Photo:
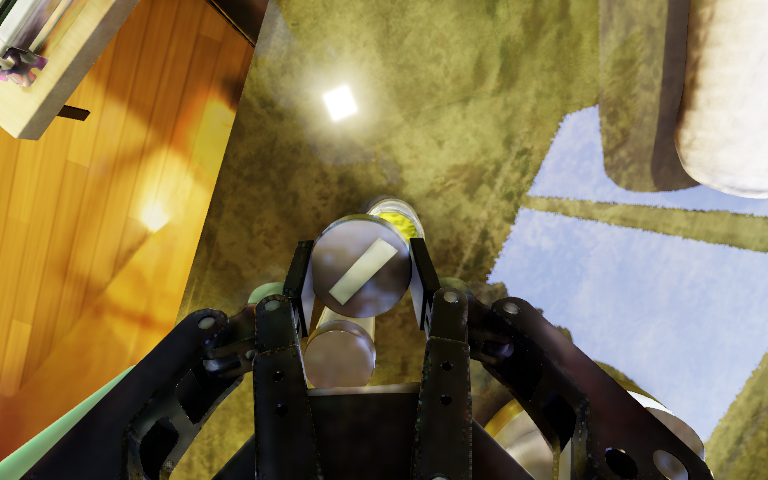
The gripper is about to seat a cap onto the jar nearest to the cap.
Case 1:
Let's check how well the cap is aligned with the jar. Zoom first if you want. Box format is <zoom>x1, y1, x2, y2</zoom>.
<zoom>260, 120, 460, 320</zoom>
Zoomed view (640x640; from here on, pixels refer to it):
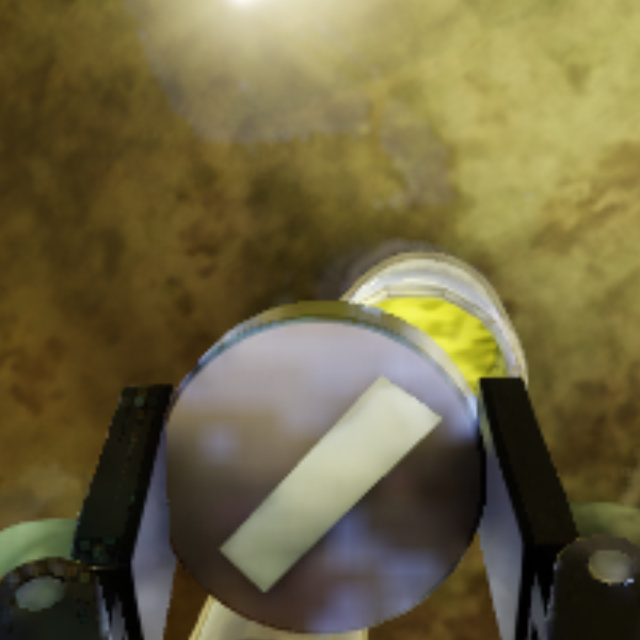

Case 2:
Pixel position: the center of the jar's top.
(414, 400)

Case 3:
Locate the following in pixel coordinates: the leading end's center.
(327, 454)

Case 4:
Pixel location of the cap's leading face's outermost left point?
(169, 456)

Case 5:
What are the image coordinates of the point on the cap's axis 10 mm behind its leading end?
(325, 474)

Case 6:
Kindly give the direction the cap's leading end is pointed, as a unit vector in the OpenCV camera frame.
[-0.03, -0.20, 0.98]

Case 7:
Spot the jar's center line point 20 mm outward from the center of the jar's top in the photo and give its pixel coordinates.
(416, 425)

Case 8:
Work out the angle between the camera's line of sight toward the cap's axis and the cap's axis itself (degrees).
15.7

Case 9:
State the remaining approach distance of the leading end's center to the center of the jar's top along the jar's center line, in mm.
Unclear from nearly end-on: about 20 to 39 mm. A side view would settle it.

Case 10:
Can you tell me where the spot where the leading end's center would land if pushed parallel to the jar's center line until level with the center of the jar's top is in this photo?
(339, 409)

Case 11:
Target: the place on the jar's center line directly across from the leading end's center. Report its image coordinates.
(418, 443)

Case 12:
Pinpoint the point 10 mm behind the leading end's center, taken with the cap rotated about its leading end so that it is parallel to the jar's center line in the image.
(322, 473)

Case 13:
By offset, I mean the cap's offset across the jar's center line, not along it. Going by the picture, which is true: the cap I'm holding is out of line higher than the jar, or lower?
lower

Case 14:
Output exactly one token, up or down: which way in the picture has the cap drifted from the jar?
down

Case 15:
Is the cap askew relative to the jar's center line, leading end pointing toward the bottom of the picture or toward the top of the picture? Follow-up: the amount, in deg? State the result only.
1.0° up
